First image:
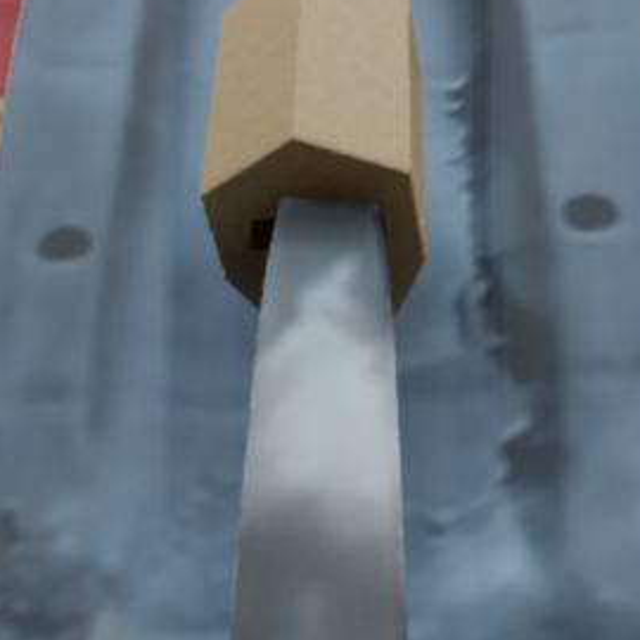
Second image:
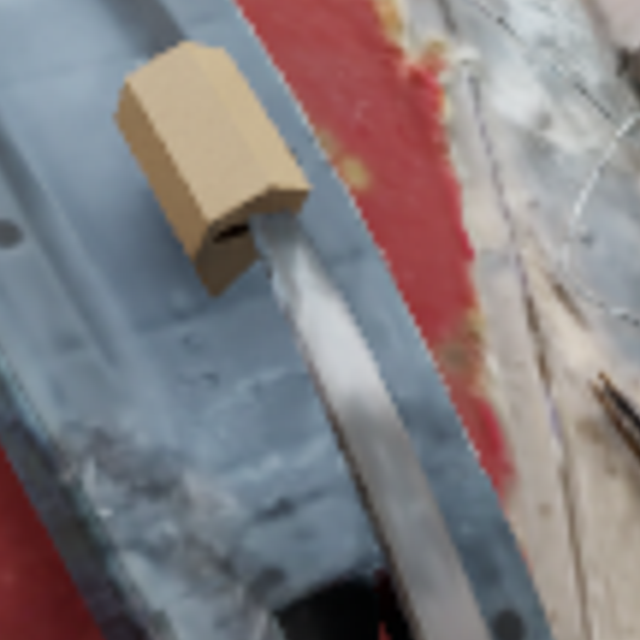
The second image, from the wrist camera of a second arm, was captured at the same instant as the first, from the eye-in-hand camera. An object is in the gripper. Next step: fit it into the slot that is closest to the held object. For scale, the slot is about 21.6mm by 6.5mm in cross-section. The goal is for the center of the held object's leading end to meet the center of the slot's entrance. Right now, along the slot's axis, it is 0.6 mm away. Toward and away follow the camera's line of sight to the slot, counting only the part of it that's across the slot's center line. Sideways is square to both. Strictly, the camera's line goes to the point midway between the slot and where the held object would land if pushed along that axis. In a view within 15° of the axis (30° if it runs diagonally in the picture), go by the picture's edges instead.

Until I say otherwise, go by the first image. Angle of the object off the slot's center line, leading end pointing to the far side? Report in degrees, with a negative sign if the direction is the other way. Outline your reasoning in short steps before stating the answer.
If it were straight, the object would be seen about 42° from end-on
It's seen about 48° from end-on
Its rear end leans 48 - 42 = 6° to the far side, so its leading end points to the near side
Answer: -6
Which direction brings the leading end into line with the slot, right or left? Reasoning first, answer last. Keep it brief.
Leading end at [329, 205], slot at [314, 229]
Gap along the axis ≈ 0.6 mm
Pushed straight in, it lands at [329, 202]
Its miss has a component of 13.8 px right
Scale that way ≈ 6.66 px/mm
Offset = 13.8 / 6.66 = 2.1 mm
Answer: Left
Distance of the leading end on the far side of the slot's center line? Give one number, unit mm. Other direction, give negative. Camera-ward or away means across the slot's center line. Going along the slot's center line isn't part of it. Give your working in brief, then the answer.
The first image: leading end at [329, 205], slot at [314, 229]
The second image: leading end at [268, 213], slot at [251, 226]
Let g be the gap along the axis, d the offset away from the first image's camera, and s the offset to the right in the first image
s ≈ 2.1 mm
In the first image it looks -3.6 mm out along the axis: 0.69 g + 0.73 d = -3.6
In the second image it looks -0.5 mm out along the axis: 0.93 g + 0.28 d + 0.26 s = -0.5
Solving: g = 0.5 mm, d = -5.4 mm
Answer: -5.4
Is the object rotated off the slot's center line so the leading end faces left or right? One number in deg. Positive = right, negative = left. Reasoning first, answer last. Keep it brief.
Leading end at [329, 205]
50 mm back along its center line: [320, 496]
If it were straight, that would be at [319, 476]
The difference has a component of 1.9 px right
At about 7.92 px/mm, that's 1.9 / 7.92 = 0.2 mm
Its rear end leans asin(0.2 / 50) = 0° that way
Answer: 0
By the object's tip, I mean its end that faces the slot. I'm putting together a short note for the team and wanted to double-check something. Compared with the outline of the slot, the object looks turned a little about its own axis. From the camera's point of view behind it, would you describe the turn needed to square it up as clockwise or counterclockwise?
Counterclockwise
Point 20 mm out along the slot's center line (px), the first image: [310, 326]
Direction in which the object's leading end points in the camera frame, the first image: [0.02, -0.78, 0.62]
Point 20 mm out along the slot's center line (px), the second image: [287, 291]
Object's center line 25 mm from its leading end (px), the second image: [310, 300]
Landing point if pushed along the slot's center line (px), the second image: [267, 212]
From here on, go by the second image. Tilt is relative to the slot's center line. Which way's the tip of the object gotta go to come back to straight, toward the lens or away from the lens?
Away
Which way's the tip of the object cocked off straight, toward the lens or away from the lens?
Toward
